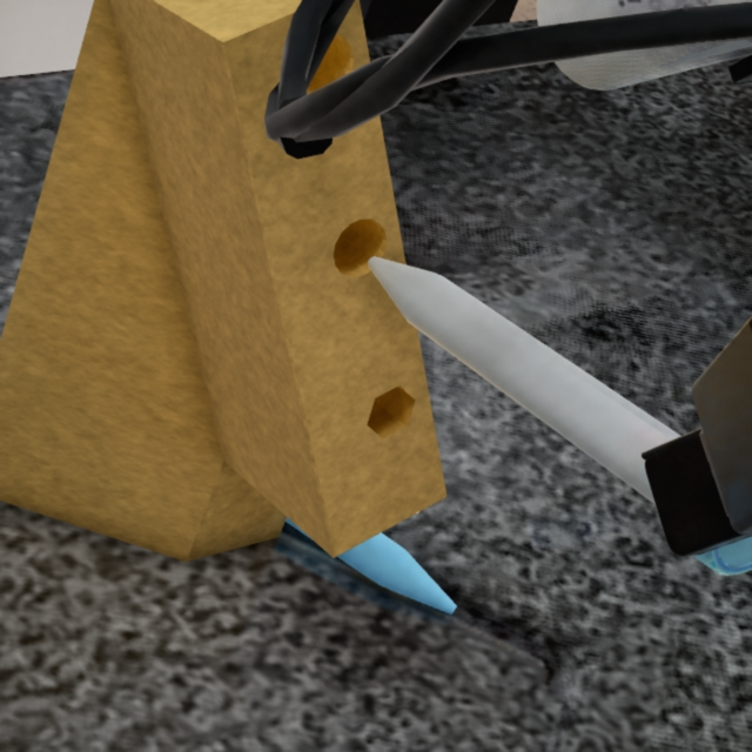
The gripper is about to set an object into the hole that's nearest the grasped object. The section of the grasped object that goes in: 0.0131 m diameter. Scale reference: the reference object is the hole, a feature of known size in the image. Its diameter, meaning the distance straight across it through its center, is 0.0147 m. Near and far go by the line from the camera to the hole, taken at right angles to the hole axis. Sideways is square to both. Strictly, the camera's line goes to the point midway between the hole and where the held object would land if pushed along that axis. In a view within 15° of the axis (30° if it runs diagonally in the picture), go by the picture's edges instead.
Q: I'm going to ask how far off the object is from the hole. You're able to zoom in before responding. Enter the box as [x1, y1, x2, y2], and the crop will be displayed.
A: [260, 170, 450, 360]
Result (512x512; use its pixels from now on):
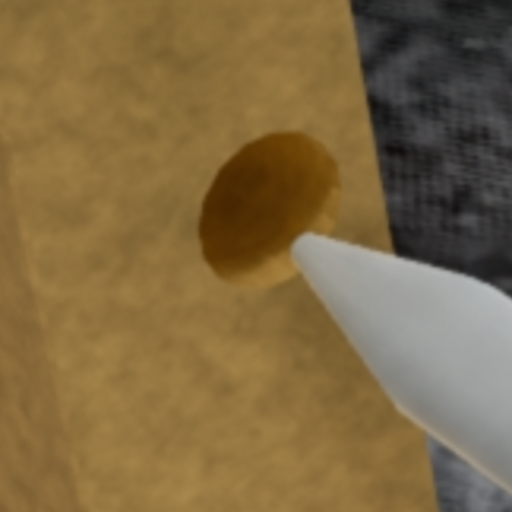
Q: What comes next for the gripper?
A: Move the object 1.1 mm up in the image and 1.9 mm closer to the camera. Then push it straight in.
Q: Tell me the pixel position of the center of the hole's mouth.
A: [270, 210]
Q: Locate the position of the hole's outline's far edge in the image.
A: [323, 247]
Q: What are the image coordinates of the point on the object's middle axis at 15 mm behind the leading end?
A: [400, 316]
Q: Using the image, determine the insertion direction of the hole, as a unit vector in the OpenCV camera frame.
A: [-0.54, -0.41, 0.74]
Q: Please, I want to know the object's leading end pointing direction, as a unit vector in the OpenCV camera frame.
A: [-0.55, -0.42, 0.72]
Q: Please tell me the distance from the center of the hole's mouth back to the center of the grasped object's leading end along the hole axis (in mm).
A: 4.5
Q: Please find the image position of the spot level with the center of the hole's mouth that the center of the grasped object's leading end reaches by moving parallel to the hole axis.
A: [277, 230]
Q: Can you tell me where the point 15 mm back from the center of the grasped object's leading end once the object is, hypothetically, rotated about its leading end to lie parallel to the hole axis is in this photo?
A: [398, 313]
